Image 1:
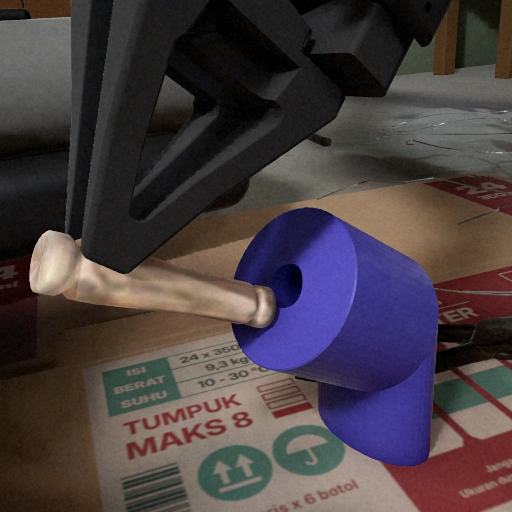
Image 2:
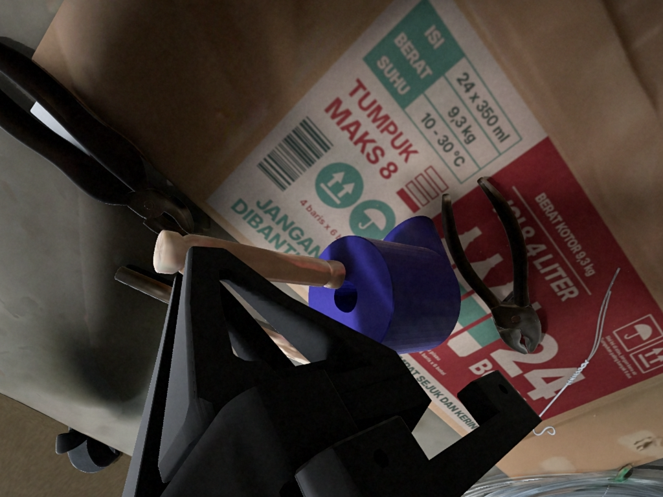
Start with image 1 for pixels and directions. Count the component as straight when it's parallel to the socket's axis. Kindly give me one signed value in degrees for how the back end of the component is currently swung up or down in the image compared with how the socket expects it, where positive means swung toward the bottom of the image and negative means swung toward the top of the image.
+5°

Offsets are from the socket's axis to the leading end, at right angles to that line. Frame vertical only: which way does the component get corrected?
Toward the top

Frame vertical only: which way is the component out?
Toward the bottom

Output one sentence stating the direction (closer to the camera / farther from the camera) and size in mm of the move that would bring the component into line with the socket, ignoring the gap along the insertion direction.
Move it 5.0 mm closer to the camera.

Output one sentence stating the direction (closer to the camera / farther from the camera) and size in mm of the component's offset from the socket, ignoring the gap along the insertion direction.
The component is 5.0 mm farther from the camera.

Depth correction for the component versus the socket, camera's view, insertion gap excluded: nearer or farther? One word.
nearer
